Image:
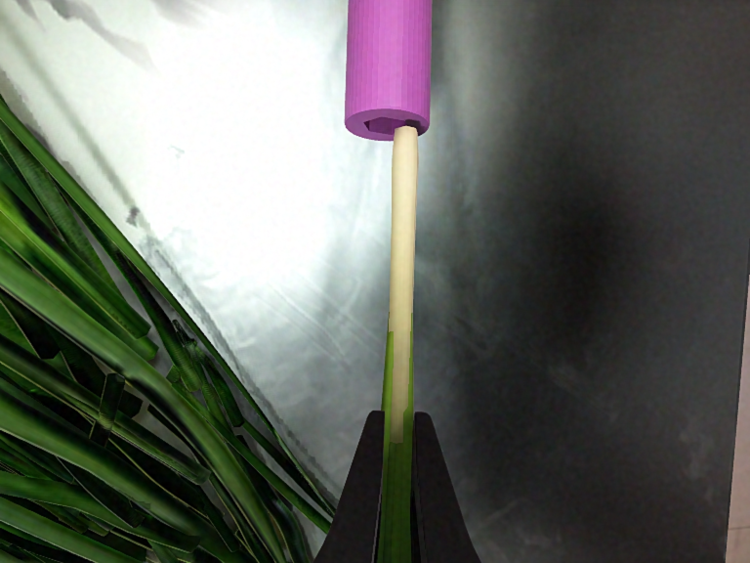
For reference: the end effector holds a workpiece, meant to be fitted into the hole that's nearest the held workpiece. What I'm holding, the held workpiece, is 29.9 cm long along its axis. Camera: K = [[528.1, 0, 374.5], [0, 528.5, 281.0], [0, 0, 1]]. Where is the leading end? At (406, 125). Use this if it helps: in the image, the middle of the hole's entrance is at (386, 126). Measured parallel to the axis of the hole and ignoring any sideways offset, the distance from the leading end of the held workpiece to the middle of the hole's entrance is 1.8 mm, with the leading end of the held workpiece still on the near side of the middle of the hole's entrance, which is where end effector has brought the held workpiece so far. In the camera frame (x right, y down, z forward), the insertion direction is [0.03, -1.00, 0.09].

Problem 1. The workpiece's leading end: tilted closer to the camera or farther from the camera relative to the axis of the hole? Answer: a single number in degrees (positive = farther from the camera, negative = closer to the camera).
-0.1
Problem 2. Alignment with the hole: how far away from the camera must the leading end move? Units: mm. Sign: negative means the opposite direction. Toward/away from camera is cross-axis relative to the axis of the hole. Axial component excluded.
5
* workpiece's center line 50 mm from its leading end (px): (400, 328)
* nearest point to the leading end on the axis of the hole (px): (386, 133)
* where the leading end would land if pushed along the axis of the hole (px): (406, 118)
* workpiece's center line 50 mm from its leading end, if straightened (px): (401, 328)
